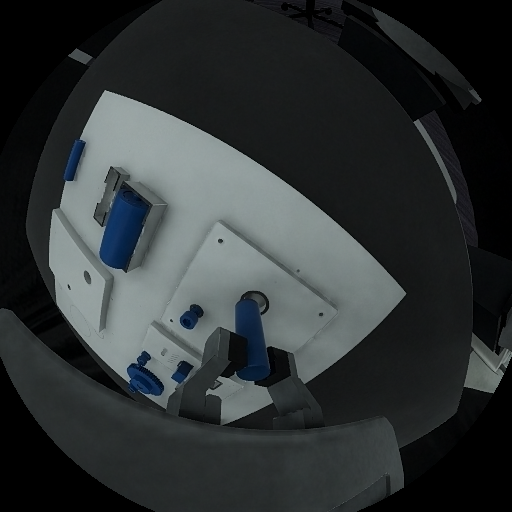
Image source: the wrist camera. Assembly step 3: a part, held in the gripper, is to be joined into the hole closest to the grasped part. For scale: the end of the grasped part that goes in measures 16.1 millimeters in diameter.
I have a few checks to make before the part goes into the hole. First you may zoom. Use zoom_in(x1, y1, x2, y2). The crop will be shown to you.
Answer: zoom_in(170, 250, 300, 380)
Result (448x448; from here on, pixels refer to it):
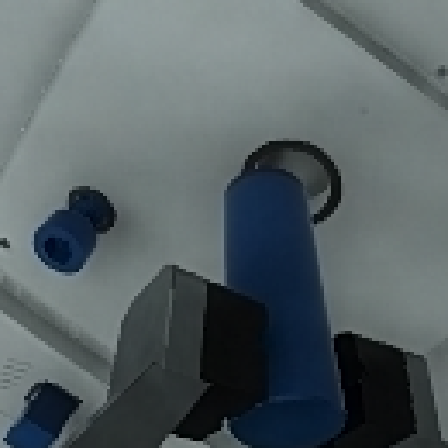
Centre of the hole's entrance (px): (290, 185)
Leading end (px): (265, 198)
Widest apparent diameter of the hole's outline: 81 px
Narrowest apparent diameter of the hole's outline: 68 px
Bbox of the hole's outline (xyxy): [251, 149, 331, 219]
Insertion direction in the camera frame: [0.14, -0.26, 0.96]
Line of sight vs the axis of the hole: 31°
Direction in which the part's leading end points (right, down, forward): [-0.09, -0.43, 0.90]
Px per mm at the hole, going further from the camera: 4.0
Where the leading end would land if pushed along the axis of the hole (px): (277, 164)
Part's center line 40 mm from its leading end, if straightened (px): (214, 339)
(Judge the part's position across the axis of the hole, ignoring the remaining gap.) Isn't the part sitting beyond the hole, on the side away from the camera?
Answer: No
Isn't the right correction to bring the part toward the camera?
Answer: No
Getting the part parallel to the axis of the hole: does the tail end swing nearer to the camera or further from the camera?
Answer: Nearer
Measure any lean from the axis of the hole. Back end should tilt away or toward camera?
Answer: toward
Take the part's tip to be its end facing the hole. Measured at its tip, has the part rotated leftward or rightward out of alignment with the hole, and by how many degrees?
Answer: Leftward, 15°
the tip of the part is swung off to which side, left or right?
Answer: left
